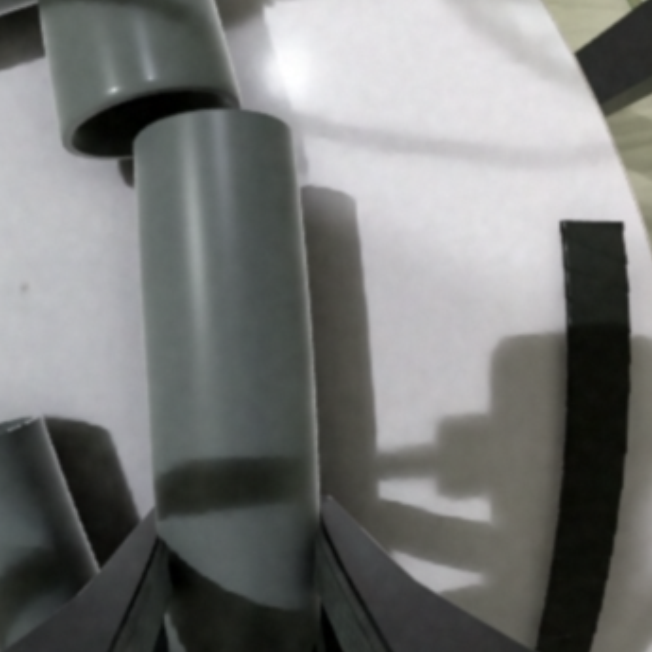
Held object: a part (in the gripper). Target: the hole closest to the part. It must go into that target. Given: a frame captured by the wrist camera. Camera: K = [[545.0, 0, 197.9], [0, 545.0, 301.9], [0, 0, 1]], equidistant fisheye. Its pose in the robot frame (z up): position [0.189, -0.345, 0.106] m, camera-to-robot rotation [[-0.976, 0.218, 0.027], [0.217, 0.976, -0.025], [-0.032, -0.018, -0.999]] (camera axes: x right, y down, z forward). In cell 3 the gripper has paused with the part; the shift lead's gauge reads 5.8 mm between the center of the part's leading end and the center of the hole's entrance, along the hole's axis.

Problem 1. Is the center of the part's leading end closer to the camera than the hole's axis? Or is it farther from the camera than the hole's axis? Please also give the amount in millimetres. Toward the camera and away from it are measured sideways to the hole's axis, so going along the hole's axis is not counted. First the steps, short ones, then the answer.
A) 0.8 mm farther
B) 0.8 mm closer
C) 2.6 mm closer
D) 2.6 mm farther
Leading end at (213, 140), hole at (152, 126)
Gap along the axis ≈ 5.8 mm
Pushed straight in, it lands at (205, 108)
Its miss has a component of 5.2 px closer to the camera
Scale that way ≈ 2.03 px/mm
Offset = 5.2 / 2.03 = 2.6 mm
=> C
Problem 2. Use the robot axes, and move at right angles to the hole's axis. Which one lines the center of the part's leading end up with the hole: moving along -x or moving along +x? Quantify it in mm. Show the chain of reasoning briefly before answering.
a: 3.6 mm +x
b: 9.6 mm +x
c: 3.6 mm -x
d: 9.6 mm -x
Move right ≈ -9.6 mm, along [-1.00, 0.00, 0.01]
Move farther from the camera ≈ 2.6 mm, along [-0.01, 0.00, -1.00]
x: -9.6 × -1.0 + 2.6 × -0.01 = 9.6 mm
=> b
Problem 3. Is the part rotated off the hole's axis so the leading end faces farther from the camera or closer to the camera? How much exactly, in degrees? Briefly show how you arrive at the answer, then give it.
If it were straight, the part would be seen about 73° from end-on
It's seen about 69° from end-on
Its back end leans 73 - 69 = 4° closer to the camera, so its leading end points farther from the camera
=> Farther, 4°
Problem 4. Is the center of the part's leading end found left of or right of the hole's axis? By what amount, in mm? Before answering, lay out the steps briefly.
Leading end at (213, 140), hole at (152, 126)
Gap along the axis ≈ 5.8 mm
Pushed straight in, it lands at (205, 108)
Its miss has a component of 56.2 px right
Scale that way ≈ 5.88 px/mm
Offset = 56.2 / 5.88 = 9.6 mm
=> Right, 9.6 mm
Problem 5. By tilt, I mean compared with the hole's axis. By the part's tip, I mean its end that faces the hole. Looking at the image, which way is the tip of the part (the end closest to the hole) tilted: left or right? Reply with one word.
right
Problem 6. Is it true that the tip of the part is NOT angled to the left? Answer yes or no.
yes
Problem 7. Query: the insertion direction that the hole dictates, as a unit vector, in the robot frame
[0.00, -1.00, 0.00]
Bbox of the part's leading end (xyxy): [133, 107, 292, 165]
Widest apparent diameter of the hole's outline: 160 px
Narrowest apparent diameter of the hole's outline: 55 px
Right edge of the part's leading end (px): (292, 135)
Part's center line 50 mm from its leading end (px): (233, 447)
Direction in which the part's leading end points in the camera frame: [-0.06, -1.00, 0.07]
